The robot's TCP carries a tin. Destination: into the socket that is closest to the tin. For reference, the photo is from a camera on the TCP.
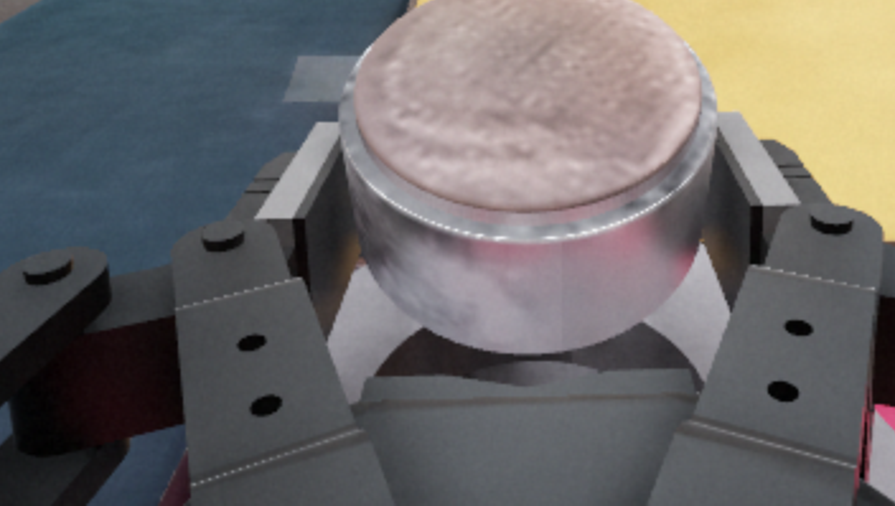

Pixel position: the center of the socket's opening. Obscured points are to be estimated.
[536, 409]
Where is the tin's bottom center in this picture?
[530, 199]
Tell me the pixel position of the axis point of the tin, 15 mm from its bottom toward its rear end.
[529, 135]
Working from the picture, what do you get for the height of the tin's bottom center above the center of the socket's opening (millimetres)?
39.1
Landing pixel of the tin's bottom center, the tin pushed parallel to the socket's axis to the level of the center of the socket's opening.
[531, 388]
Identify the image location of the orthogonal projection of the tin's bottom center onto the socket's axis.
[534, 216]
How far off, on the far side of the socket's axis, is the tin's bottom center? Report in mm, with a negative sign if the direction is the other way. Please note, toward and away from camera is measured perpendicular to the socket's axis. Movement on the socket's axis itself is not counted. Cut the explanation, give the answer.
5.0
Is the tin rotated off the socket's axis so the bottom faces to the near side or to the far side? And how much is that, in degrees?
17 deg to the far side
